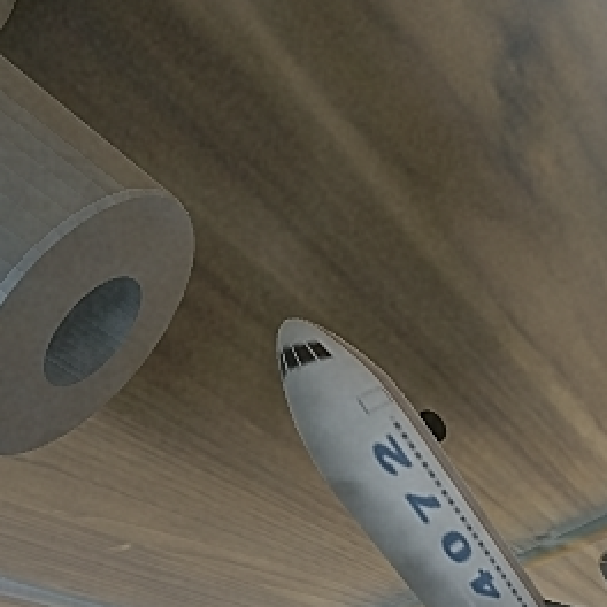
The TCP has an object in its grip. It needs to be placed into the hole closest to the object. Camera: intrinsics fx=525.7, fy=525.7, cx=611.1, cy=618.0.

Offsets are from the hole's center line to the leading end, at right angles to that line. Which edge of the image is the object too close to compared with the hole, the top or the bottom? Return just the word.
top
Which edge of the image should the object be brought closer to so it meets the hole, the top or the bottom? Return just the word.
bottom
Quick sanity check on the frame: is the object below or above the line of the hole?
Above
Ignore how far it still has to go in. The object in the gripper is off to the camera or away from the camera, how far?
To the camera, 1 mm.
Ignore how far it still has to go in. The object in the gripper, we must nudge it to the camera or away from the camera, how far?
Away from the camera, 1 mm.
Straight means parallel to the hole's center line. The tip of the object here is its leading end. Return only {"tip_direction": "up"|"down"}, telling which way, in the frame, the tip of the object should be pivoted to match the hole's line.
{"tip_direction": "down"}
